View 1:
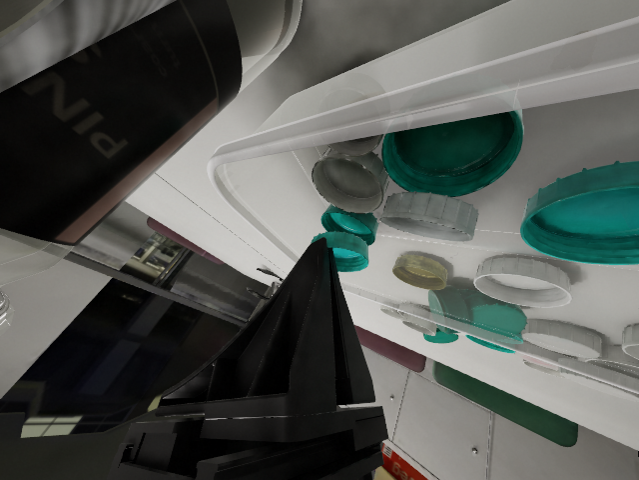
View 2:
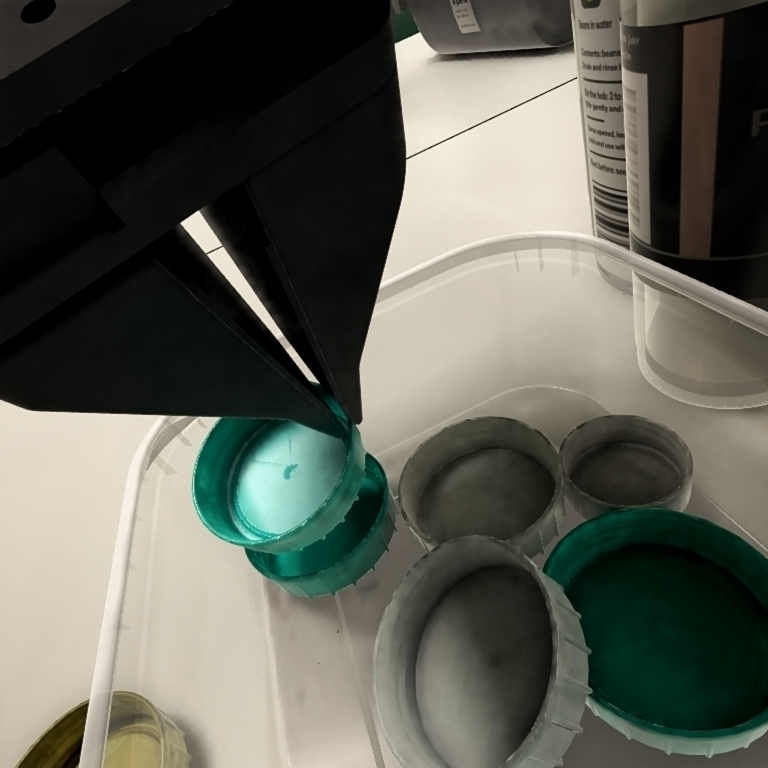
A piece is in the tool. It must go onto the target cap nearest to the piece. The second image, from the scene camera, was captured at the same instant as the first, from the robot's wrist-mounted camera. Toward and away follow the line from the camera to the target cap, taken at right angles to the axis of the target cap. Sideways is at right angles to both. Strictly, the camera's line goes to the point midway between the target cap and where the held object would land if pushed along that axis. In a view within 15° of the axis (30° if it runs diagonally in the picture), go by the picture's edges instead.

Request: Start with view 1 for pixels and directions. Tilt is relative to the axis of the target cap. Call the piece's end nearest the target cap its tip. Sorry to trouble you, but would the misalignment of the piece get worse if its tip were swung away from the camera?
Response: Yes
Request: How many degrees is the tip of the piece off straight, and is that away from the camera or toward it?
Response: 5°, away from the camera
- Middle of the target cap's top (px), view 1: [346, 230]
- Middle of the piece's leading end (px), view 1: [339, 245]
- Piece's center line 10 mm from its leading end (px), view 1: [337, 258]
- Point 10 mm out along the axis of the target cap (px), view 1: [341, 242]
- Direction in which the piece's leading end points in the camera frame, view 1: [0.16, -0.87, 0.47]
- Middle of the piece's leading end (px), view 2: [293, 474]
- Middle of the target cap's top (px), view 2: [314, 505]
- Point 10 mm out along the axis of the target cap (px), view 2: [297, 481]
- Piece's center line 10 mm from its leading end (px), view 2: [273, 458]
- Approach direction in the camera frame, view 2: [0.33, 0.74, 0.59]
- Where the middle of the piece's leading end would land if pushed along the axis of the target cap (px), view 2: [313, 504]
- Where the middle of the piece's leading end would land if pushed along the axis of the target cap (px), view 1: [346, 230]
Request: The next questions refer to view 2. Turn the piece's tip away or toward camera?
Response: toward
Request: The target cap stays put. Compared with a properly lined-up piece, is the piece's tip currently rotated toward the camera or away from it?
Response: The tip is rotated 15° away from the camera.
